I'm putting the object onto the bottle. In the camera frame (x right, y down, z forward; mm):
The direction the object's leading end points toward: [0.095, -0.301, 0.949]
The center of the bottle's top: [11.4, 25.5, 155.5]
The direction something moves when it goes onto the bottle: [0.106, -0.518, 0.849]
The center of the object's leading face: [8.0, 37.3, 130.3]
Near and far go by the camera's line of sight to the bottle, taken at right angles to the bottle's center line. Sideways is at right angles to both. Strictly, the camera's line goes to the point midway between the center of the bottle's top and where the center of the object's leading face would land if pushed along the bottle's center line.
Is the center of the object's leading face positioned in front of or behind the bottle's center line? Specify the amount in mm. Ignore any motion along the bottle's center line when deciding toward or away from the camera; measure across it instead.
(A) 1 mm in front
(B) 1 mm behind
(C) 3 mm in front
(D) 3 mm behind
C
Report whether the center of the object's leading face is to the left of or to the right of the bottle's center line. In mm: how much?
left, 1 mm
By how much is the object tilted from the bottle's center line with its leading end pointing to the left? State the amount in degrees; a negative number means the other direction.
0
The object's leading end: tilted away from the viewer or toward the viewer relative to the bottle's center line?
away
